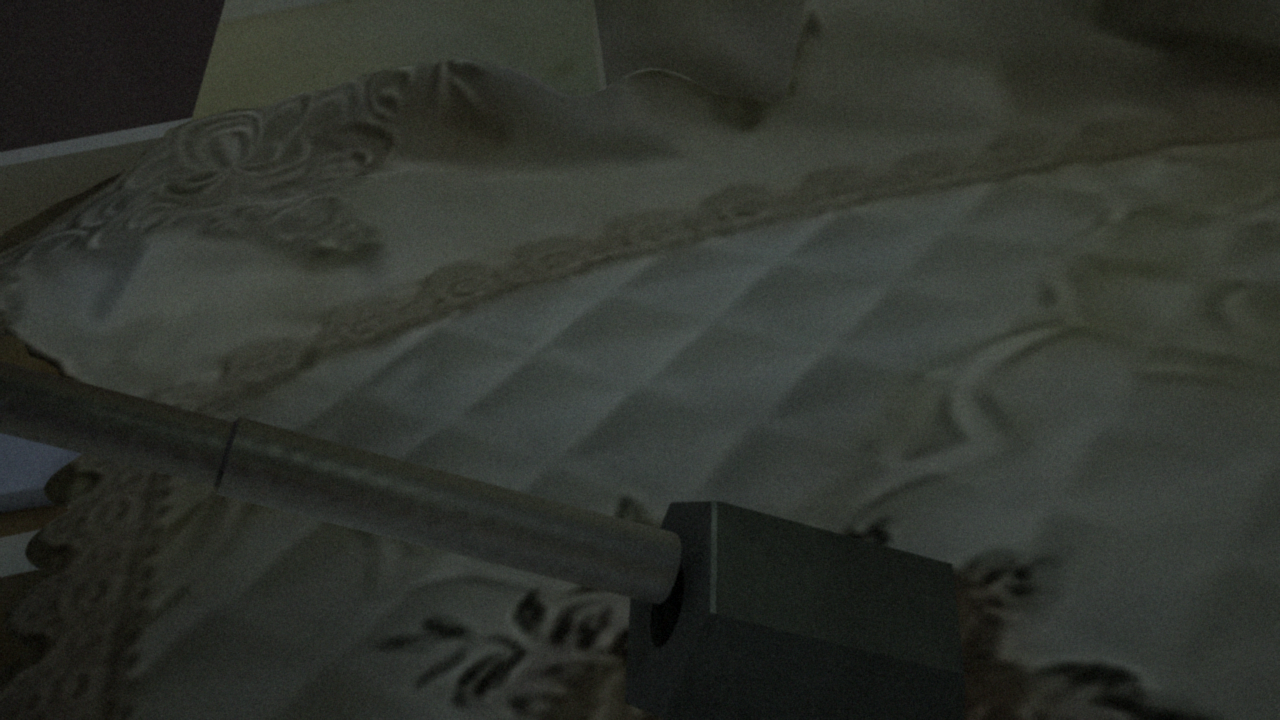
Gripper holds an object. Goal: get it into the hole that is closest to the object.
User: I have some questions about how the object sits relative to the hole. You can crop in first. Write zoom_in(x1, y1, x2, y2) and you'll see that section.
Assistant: zoom_in(350, 300, 770, 720)
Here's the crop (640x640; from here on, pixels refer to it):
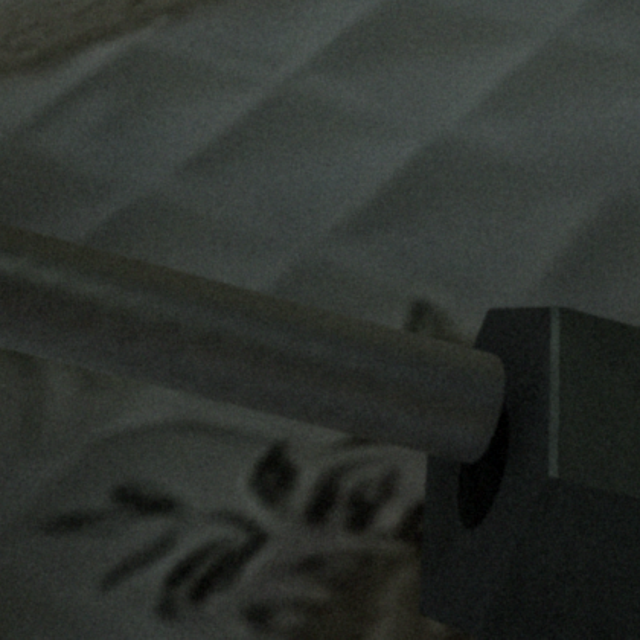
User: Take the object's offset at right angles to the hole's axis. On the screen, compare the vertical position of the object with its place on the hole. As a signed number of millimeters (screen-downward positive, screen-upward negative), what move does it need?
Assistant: +3.9 mm
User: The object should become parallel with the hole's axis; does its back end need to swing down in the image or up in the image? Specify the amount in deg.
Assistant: 0°
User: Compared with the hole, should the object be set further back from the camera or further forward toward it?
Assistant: Further back
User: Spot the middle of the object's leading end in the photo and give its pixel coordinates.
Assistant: [482, 409]
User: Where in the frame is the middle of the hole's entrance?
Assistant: [483, 463]
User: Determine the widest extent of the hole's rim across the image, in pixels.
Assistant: 133
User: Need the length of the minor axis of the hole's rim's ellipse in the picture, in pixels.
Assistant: 43
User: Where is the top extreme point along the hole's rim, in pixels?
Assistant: [498, 398]
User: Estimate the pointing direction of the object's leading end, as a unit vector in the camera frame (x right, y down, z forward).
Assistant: [0.92, 0.28, 0.28]
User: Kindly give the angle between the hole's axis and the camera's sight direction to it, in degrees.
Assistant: 71
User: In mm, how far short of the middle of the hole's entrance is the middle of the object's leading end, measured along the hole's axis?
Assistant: 2.6 mm
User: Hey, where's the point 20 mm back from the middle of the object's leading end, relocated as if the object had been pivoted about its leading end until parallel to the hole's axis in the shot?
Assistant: [226, 344]
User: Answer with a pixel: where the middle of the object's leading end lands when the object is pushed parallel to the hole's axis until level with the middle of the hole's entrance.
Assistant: [514, 417]
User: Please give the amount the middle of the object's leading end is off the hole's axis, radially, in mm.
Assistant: 5.9
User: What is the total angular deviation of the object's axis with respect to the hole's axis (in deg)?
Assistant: 0
